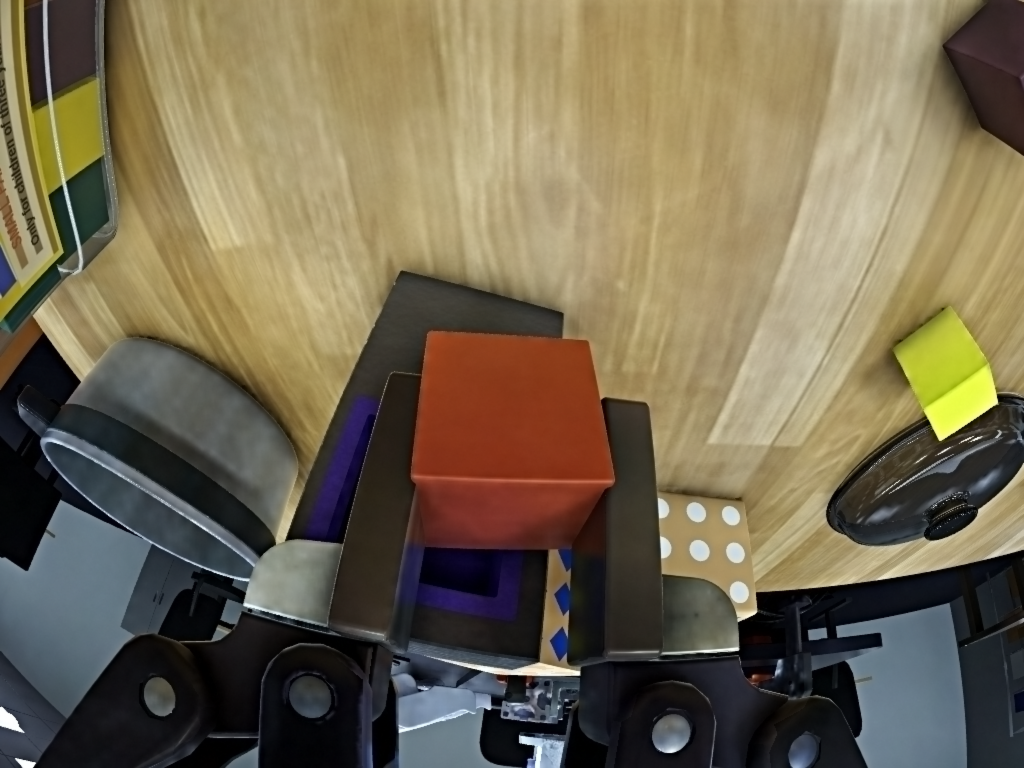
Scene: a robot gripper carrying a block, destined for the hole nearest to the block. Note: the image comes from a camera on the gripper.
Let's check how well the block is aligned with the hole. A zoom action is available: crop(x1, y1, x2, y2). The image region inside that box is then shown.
crop(290, 260, 770, 740)
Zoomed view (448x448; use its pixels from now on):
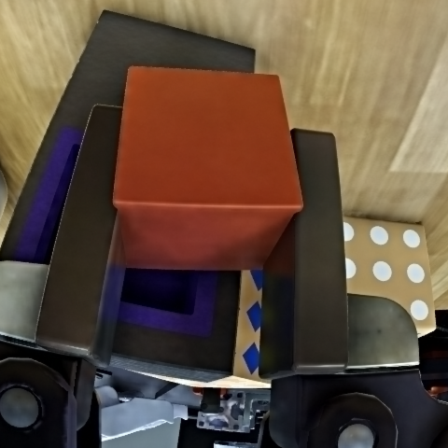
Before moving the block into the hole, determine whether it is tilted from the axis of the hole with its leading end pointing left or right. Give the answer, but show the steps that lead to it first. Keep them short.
Leading end at [192, 209]
20 mm back along its center line: [204, 149]
If it were straight, that would be at [221, 151]
The difference has a component of 17.0 px left
At about 6.42 px/mm, that's 17.0 / 6.42 = 2.6 mm
Its rear end leans asin(2.6 / 20) = 7° that way, so its leading end points right
Answer: right
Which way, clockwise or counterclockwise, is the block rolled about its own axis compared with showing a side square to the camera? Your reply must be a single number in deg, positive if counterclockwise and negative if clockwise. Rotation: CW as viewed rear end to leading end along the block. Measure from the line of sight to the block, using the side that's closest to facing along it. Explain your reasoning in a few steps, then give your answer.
Across its leading end, its midline runs from [126, 206] to [257, 210]
Square to the camera, that would run from [128, 196] to [257, 220]
So it's rolled about 10° counterclockwise
Answer: 10
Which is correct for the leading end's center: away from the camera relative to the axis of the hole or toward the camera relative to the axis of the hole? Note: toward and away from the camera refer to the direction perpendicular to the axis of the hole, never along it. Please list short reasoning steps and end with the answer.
Leading end at [192, 209], hole at [126, 224]
Gap along the axis ≈ 2.4 mm
Pushed straight in, it lands at [190, 214]
Its miss has a component of 31.3 px away from the camera
Scale that way ≈ 4.56 px/mm
Offset = 31.3 / 4.56 = 6.9 mm
Answer: away
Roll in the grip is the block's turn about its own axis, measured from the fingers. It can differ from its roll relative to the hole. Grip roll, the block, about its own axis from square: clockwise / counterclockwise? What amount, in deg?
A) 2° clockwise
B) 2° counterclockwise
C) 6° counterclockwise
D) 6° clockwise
C
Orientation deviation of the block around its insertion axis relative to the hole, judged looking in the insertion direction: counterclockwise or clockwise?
counterclockwise
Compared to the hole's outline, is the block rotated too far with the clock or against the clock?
against
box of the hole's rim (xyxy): [27, 143, 211, 315]
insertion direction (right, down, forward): [-0.25, 0.62, 0.74]
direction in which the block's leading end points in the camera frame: [-0.11, 0.64, 0.76]
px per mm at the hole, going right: 5.3
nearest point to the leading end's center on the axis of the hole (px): [127, 219]
